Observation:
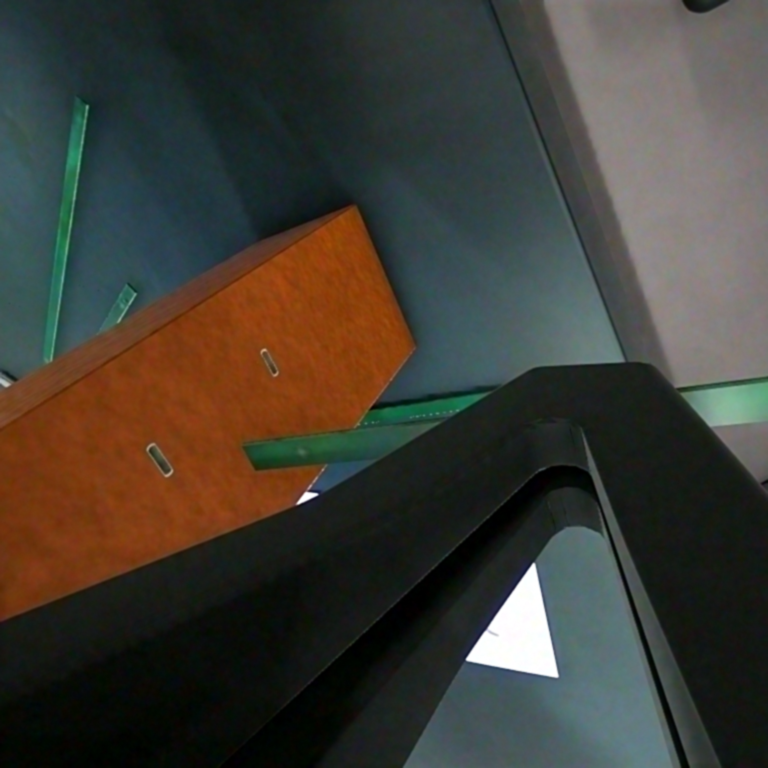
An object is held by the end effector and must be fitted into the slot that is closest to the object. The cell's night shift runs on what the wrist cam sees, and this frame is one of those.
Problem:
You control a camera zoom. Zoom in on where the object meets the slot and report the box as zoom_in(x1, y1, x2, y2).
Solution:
zoom_in(40, 260, 430, 650)
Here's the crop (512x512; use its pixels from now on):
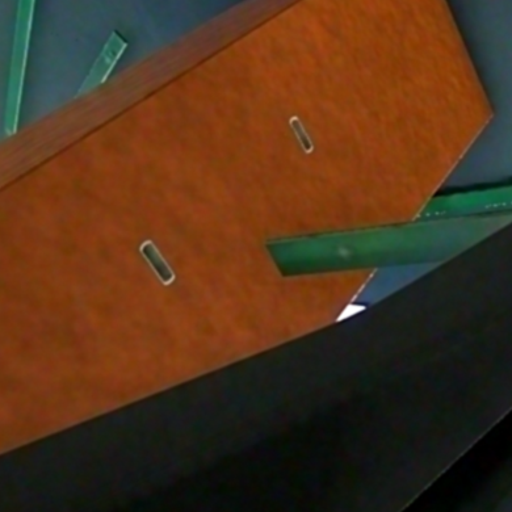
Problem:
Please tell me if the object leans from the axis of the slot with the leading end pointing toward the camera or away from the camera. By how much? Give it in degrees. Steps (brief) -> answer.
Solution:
Leading end at x=275, y=258
20 mm back along its center line: x=432, y=240
If it were straight, that would be at x=415, y=247
The difference has a component of 19.2 px away from the camera
At about 5.87 px/mm, that's 19.2 / 5.87 = 3.3 mm
Its tail end leans asin(3.3 / 20) = 9° that way, so its leading end points toward the camera
So: 9° toward
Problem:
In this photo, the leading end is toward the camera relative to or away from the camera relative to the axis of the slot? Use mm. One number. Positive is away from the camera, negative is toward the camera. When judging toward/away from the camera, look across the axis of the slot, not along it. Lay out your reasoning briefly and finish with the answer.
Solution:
Leading end at x=275, y=258, slot at x=157, y=262
Gap along the axis ≈ 22.6 mm
Pushed straight in, it lands at x=156, y=267
Its miss has a component of 0.9 px toward the camera
Scale that way ≈ 6.88 px/mm
Offset = 0.9 / 6.88 = 0.1 mm
So: -0.1
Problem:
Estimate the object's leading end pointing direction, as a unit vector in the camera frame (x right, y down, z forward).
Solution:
[-0.90, 0.14, 0.40]
